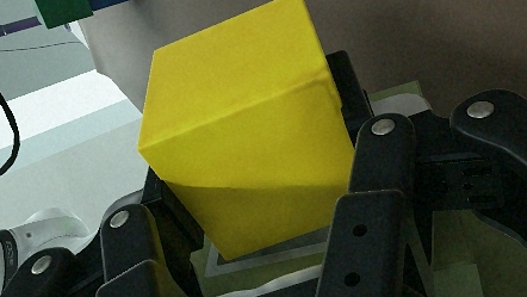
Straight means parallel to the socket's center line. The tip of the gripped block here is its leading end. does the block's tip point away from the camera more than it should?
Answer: yes

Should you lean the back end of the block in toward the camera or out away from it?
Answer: away

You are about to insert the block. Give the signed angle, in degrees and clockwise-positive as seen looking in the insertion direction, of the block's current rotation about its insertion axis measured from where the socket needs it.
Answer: -9°

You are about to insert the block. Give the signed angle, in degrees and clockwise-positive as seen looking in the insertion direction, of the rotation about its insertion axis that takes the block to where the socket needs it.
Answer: +9°

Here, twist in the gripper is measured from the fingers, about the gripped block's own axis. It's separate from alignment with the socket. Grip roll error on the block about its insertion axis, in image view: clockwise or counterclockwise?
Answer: counterclockwise

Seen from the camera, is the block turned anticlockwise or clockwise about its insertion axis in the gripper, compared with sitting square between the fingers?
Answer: Anticlockwise
